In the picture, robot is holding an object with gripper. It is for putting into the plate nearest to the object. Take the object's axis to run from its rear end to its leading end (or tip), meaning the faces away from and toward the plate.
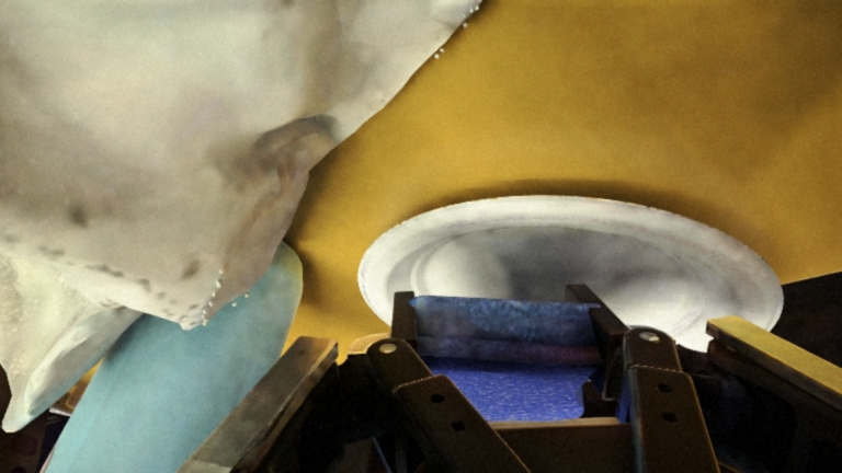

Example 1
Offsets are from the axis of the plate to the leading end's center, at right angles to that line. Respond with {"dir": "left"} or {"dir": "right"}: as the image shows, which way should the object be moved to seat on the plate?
{"dir": "right"}
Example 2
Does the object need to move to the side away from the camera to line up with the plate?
Yes
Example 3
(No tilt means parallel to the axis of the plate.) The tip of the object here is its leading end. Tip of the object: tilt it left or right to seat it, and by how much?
Right by 5.6°
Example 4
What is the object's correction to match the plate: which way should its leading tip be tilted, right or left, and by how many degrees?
Right, 5.6 degrees
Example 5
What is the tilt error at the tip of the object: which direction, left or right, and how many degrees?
Left, 5.6°
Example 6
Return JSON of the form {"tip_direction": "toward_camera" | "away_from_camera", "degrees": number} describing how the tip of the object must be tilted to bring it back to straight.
{"tip_direction": "away_from_camera", "degrees": 3.4}
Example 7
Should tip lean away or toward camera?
away
